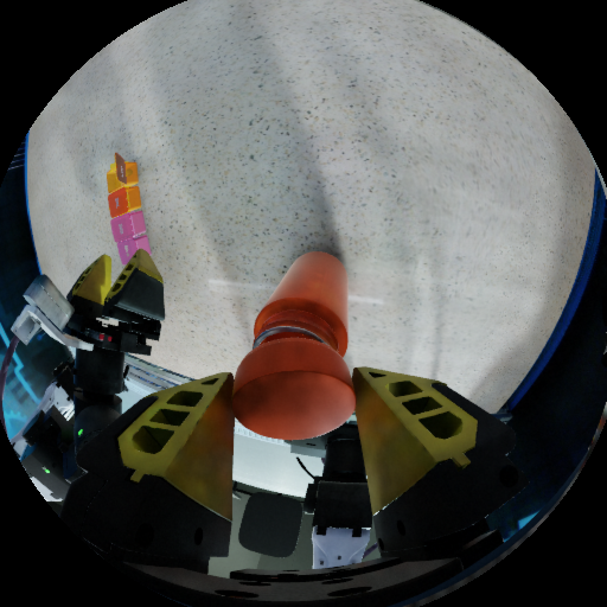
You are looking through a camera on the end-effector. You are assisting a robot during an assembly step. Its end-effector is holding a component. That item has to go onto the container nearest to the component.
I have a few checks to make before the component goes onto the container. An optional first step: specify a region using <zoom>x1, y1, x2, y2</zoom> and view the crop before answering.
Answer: <zoom>220, 270, 370, 420</zoom>
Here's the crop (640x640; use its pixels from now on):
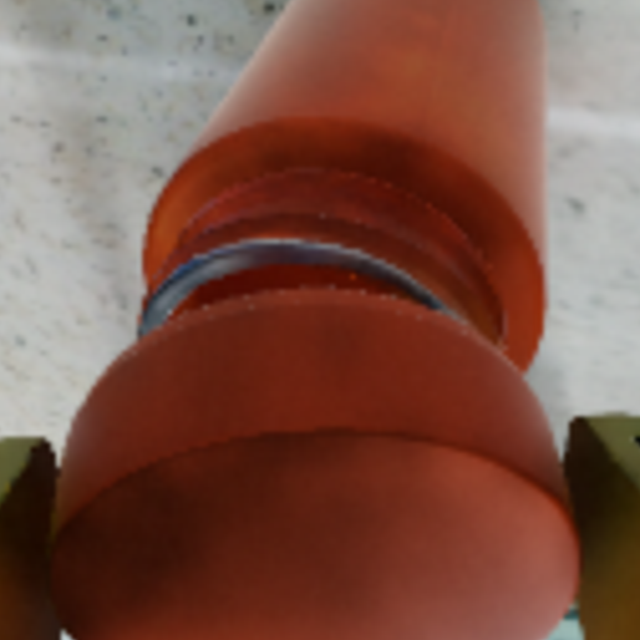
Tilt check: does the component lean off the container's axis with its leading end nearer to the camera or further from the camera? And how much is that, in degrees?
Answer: further, 4 degrees
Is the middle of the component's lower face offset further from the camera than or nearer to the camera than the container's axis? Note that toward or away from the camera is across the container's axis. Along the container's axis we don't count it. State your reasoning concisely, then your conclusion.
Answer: Leading end at (308, 471), container at (308, 397)
Gap along the axis ≈ 8.9 mm
Pushed straight on, it lands at (325, 414)
Its miss has a component of 11.1 px further from the camera
Scale that way ≈ 6.12 px/mm
Offset = 11.1 / 6.12 = 1.8 mm
Answer: further
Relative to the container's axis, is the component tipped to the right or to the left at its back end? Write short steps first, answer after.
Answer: Leading end at (308, 471)
10 mm back along its center line: (313, 545)
If it were straight, that would be at (287, 544)
The difference has a component of 24.9 px to the right
At about 10.15 px/mm, that's 24.9 / 10.15 = 2.5 mm
Its back end leans asin(2.5 / 10) = 14° that way, so its leading end points to the left
Answer: right
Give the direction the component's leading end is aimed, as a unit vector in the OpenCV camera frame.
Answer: [-0.08, -0.48, 0.88]
